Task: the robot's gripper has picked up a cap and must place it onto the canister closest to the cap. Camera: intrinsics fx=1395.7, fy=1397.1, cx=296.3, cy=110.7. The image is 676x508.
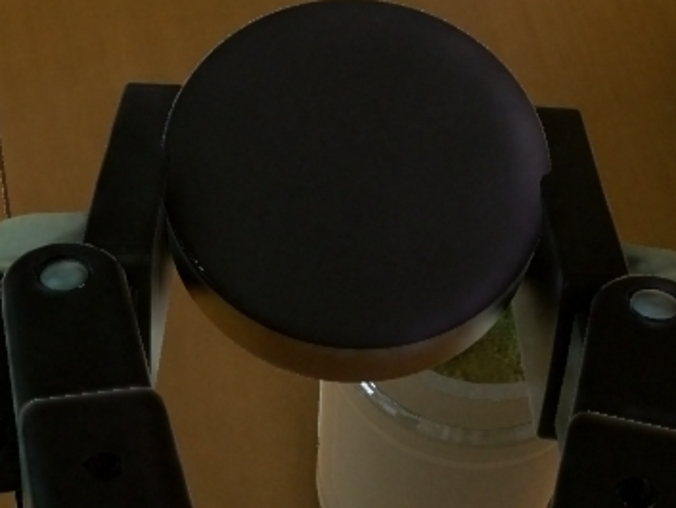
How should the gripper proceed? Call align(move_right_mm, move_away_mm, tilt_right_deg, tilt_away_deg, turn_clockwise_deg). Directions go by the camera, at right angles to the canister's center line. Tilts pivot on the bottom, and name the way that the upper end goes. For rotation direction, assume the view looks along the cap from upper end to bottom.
align(17.6, 7.1, -2, 5, 0)
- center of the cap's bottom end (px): [349, 204]
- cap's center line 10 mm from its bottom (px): [355, 167]
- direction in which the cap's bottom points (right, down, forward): [-0.03, 0.48, 0.87]
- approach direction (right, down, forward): [0.00, 0.56, 0.83]
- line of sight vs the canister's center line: 28.8 degrees
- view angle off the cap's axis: 25.4 degrees
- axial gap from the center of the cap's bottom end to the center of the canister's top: 22.0 mm
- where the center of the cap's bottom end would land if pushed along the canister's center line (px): [343, 289]
